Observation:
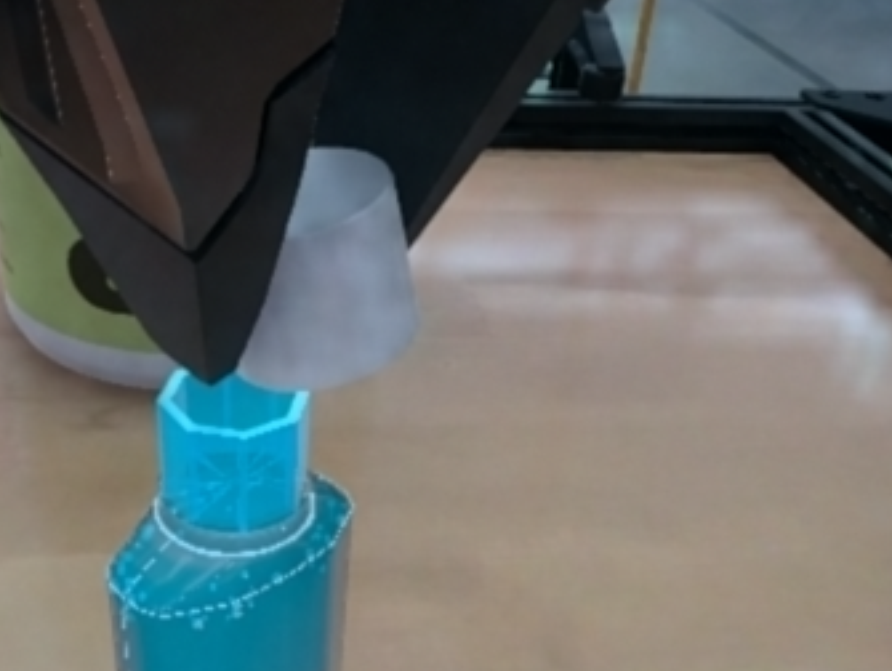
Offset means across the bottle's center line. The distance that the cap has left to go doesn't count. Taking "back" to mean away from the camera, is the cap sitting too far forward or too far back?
too far back
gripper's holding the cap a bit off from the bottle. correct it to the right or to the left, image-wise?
to the left
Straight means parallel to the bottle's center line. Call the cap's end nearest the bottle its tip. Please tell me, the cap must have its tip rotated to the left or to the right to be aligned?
To the left.
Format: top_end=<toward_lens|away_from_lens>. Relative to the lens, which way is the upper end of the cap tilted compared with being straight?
top_end=toward_lens
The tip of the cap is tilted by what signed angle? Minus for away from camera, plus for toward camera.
-2°
